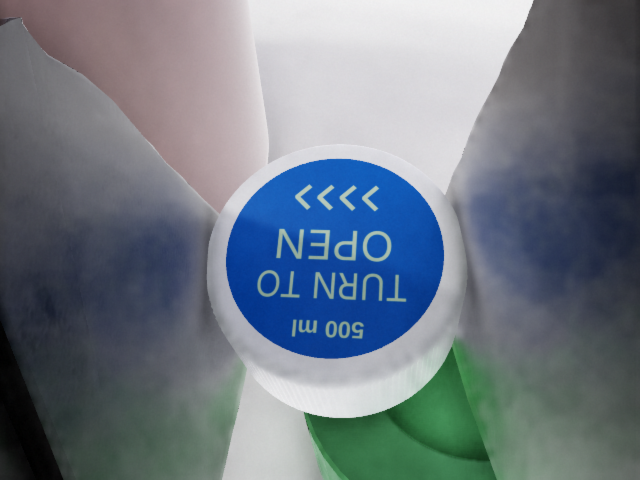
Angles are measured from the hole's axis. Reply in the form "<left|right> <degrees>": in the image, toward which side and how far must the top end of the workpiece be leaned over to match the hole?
left 3

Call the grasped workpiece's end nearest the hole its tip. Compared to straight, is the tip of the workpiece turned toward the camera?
No

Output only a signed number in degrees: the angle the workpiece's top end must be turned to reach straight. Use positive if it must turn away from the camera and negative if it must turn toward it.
21

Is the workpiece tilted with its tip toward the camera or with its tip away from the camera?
It's tilted 21° with its tip away from the camera.

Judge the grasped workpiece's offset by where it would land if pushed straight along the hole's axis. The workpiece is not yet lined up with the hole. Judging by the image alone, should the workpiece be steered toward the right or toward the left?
Toward the right

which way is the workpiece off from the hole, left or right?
left

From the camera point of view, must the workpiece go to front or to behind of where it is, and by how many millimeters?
To behind, 2 mm

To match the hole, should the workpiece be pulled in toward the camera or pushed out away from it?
Pushed out
